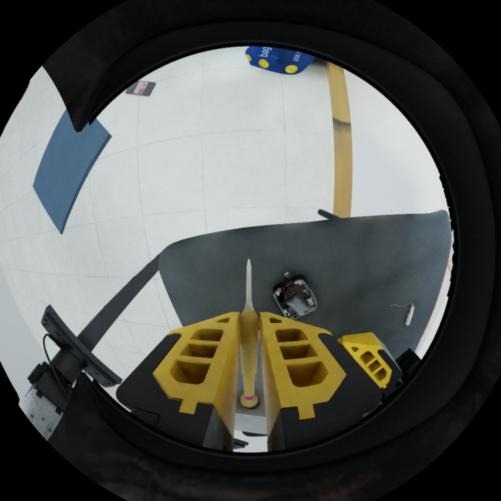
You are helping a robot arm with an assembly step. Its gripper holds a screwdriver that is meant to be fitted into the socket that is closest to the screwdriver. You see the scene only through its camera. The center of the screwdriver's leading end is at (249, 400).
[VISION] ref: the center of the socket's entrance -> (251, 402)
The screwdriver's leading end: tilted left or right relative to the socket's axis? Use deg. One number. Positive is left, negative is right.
1

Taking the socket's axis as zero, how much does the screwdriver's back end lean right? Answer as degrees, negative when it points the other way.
1

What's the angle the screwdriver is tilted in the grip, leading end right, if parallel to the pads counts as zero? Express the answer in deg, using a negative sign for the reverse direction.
-1

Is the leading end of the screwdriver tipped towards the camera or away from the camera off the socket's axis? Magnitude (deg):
Away, 1°
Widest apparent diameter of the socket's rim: 18 px
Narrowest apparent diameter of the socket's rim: 15 px
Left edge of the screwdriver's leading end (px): (240, 400)
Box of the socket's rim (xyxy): [242, 394, 260, 409]
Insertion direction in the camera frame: [0.01, 0.94, 0.34]
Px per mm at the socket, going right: 1.2
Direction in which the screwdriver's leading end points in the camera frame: [0.00, 0.93, 0.36]
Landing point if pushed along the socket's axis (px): (249, 402)
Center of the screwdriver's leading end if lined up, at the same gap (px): (251, 400)
